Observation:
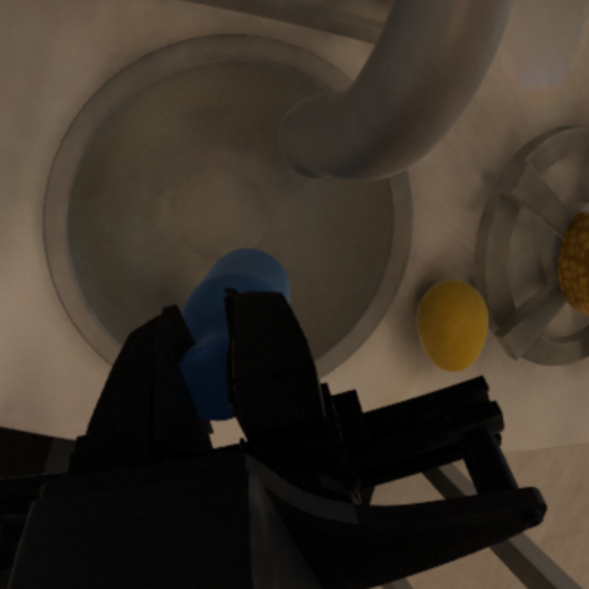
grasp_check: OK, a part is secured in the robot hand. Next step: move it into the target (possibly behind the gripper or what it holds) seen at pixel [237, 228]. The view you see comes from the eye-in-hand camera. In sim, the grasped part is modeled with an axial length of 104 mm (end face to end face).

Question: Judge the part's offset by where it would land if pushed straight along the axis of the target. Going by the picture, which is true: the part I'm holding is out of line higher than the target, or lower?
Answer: lower

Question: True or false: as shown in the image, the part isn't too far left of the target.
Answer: True

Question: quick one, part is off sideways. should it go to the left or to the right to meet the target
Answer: to the left

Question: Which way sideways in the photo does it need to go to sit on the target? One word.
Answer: left

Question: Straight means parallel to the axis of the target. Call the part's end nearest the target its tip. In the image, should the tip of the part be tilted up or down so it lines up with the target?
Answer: up

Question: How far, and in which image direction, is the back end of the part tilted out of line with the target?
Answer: 14° to the left

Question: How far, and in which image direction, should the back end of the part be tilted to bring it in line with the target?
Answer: 14° to the right
